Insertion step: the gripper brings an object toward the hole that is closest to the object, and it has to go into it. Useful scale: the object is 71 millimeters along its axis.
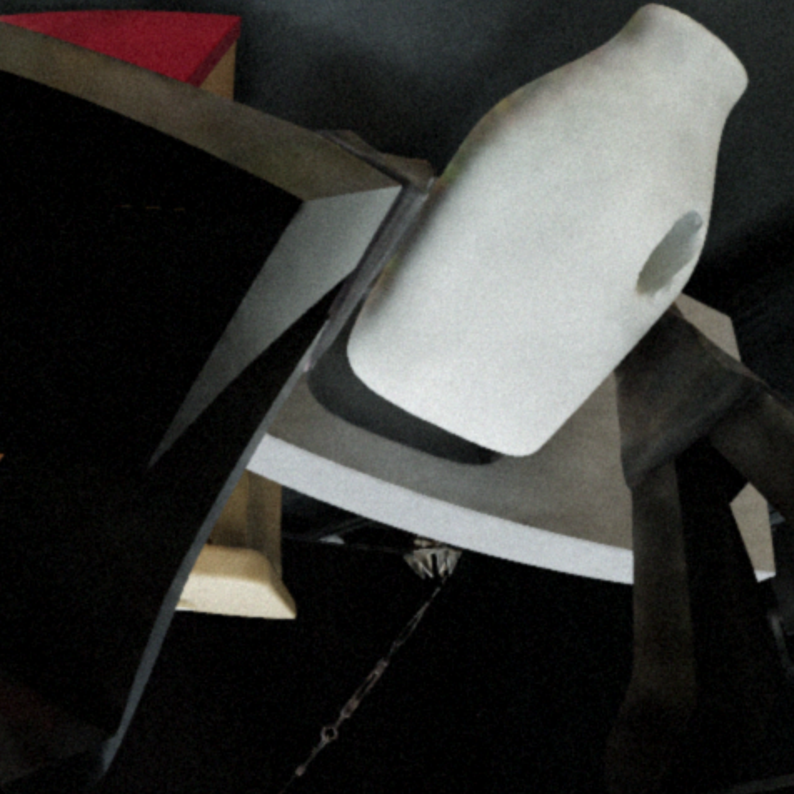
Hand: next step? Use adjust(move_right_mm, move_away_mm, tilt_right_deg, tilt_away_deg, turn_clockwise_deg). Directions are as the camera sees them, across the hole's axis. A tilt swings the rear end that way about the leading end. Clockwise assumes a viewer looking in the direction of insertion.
adjust(-4.8, 4.0, -5, -20, 0)
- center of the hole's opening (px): [421, 370]
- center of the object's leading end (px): [447, 377]
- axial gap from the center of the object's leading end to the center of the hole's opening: 7.8 mm
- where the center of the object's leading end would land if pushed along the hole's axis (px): [434, 397]
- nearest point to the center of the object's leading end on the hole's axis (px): [433, 349]
